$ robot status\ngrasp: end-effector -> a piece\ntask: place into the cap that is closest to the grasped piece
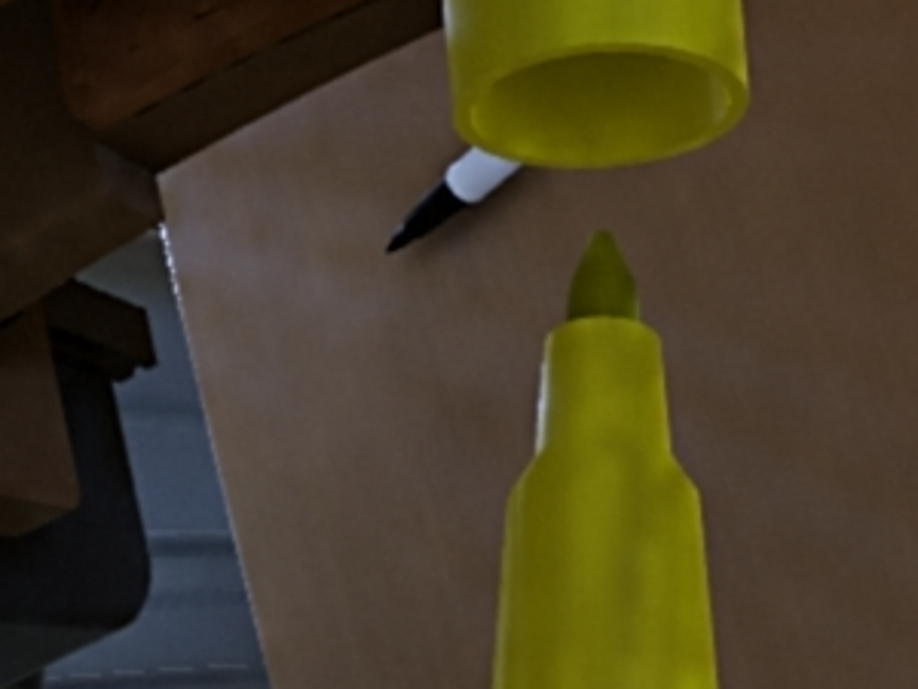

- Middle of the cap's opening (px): (600, 110)
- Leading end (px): (602, 235)
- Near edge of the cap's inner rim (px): (596, 51)
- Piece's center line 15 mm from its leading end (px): (603, 521)
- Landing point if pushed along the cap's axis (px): (595, 148)
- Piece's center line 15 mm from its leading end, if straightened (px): (624, 536)
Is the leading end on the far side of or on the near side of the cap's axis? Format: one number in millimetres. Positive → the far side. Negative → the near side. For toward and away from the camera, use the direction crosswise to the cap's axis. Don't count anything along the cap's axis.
+4.3
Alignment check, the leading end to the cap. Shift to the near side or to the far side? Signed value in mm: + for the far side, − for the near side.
-4.3
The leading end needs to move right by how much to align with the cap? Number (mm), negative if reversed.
+0.4
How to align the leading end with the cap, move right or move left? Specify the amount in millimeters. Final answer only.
0.4 mm right
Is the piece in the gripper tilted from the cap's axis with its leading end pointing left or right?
Right
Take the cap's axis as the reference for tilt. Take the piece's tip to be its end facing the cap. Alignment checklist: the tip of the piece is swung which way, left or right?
right
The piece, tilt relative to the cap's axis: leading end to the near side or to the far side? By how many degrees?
10.5 degrees to the far side
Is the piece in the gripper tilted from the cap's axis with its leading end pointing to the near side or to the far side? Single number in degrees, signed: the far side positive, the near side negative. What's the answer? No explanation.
+10.5
